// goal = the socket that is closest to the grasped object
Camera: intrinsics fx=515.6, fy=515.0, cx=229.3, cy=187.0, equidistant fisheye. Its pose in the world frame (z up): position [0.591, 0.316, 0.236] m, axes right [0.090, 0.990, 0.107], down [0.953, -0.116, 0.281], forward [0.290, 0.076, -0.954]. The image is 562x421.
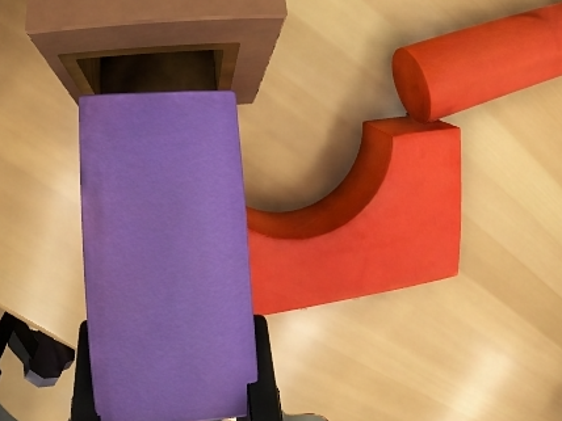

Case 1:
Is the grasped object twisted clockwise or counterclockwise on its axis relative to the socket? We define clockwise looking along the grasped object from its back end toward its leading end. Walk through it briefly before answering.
Across its leading end, its midline runs from [85, 118] to [222, 113]
Matched to the socket, that would run from [86, 120] to [223, 110]
So it's rolled about 7° clockwise
Answer: clockwise
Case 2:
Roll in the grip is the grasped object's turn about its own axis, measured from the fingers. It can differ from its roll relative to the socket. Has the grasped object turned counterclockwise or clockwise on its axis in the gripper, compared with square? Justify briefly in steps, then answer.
Across its leading end, its midline runs from [85, 118] to [222, 113]
Square in the fingers, that would run from [86, 120] to [223, 110]
So it's rolled about 6° clockwise
Answer: clockwise
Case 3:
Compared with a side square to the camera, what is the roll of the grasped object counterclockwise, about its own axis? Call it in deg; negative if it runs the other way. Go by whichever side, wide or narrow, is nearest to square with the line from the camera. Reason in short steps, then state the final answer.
Across its leading end, its midline runs from [85, 118] to [222, 113]
Square to the camera, that would run from [85, 119] to [223, 111]
So it's rolled about 3° clockwise
Answer: -3
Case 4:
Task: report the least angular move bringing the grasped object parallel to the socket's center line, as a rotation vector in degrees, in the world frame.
[0, 1, 0]
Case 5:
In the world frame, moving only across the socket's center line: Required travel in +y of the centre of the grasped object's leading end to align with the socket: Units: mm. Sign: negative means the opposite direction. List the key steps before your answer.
Move right ≈ 0.4 mm, along [0.08, 1.00, -0.04]
Move away from the camera ≈ 7.1 mm, along [0.41, -0.07, -0.91]
y: 0.4 × 1.0 + 7.1 × -0.07 = -0.1 mm
Answer: -0.1
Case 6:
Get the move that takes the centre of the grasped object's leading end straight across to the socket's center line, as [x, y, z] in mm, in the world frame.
[3.0, -0.1, -6.5]
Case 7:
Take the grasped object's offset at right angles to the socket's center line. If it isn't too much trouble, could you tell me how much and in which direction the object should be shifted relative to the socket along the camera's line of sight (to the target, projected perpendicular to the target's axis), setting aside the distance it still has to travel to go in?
7.1 mm away from the camera
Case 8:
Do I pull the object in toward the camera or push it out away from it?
Push it out away from the camera, 7.1 mm.
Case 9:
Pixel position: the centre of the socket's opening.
[154, 79]
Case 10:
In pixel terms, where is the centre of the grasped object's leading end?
[154, 115]
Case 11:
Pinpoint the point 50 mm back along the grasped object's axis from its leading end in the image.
[166, 307]
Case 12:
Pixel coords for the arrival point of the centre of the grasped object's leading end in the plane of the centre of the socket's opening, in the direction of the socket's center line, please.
[152, 70]
